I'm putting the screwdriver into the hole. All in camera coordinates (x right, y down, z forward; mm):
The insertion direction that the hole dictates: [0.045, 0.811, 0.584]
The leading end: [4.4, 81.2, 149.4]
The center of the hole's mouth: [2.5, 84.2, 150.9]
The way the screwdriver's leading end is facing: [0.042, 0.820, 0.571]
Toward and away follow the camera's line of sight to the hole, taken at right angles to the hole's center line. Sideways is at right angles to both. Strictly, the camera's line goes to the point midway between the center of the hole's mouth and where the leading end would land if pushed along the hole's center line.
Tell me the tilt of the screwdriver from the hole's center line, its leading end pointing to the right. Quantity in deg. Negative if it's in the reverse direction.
0
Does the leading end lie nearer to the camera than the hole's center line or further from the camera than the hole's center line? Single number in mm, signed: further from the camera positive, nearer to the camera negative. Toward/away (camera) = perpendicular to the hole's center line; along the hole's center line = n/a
0.4
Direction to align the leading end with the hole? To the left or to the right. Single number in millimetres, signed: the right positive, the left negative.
-2.1
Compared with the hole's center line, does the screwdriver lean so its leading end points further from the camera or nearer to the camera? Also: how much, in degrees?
Nearer, 1 degree
